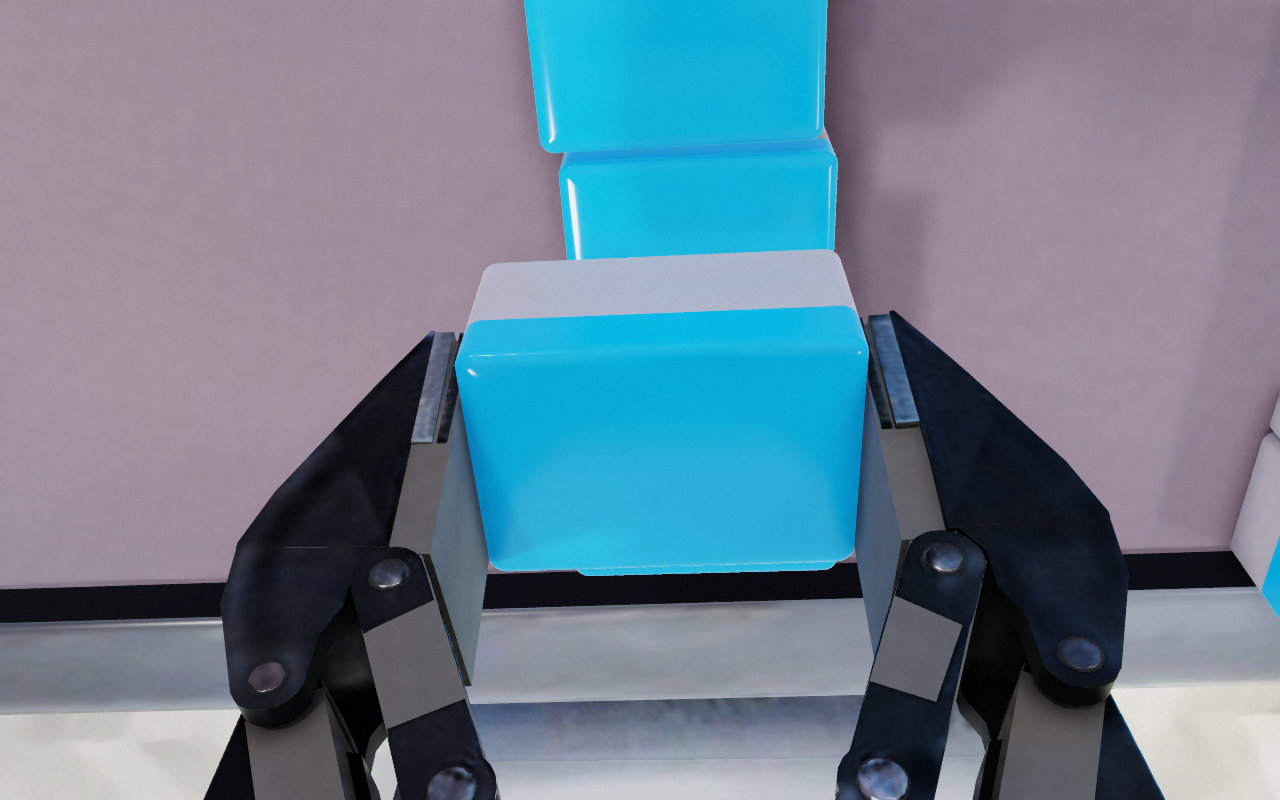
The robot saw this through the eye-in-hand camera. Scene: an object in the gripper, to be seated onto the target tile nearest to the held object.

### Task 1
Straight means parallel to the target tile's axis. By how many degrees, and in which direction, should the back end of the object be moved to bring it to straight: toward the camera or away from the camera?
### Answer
2°, toward the camera
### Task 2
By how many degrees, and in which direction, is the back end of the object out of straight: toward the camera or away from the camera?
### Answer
2°, away from the camera
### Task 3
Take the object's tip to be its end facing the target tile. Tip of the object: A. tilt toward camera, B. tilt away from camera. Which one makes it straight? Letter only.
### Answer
B
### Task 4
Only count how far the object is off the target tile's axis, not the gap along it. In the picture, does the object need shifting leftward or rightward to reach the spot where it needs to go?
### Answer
It needs shifting rightward.
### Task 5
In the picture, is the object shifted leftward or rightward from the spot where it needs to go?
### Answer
It's shifted leftward.
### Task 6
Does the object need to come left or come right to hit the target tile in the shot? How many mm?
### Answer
Right, 6 mm
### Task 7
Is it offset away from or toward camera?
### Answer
Toward
